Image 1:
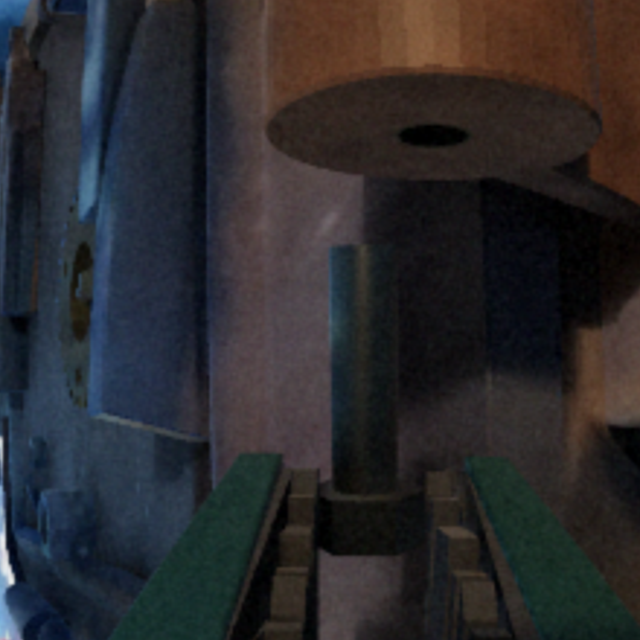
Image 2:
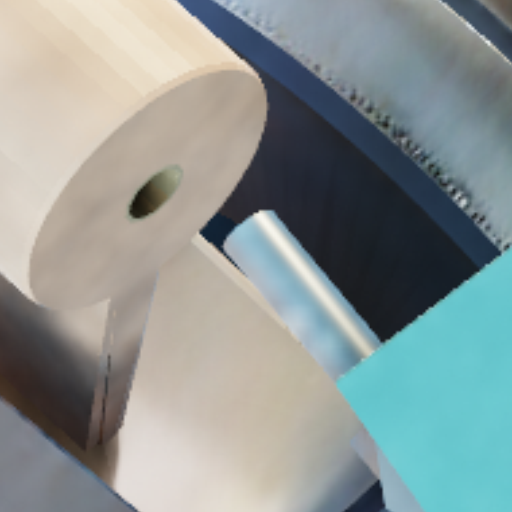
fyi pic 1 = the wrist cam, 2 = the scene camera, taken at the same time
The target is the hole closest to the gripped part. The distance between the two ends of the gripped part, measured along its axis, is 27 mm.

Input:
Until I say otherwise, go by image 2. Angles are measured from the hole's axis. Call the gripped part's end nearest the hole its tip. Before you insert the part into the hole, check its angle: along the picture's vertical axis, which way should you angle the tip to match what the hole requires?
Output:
Down
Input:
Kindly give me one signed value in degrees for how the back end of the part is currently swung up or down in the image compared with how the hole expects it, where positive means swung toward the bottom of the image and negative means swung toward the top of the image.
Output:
+8°
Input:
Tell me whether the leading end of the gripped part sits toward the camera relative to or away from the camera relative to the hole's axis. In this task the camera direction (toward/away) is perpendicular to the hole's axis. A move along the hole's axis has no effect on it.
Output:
Toward
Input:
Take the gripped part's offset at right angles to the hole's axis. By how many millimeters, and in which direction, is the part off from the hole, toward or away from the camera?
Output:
7.5 mm toward the camera
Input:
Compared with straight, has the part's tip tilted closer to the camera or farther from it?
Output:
Closer to the camera.
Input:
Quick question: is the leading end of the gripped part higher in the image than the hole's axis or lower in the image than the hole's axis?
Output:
Higher
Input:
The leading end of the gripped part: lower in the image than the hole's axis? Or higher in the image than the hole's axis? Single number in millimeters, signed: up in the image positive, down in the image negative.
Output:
3.4
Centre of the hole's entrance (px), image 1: (433, 136)
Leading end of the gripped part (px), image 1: (362, 246)
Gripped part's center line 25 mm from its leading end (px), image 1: (365, 519)
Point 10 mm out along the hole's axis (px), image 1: (435, 234)
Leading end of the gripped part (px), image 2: (248, 230)
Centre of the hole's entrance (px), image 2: (154, 193)
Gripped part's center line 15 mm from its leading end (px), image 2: (348, 351)
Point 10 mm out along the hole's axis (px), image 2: (227, 259)
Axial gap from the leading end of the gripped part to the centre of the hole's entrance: 12.2 mm
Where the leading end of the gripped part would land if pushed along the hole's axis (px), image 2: (154, 146)
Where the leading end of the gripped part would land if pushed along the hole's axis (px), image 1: (361, 118)
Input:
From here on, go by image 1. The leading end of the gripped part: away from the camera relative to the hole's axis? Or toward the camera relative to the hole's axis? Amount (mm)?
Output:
Toward, 5.1 mm
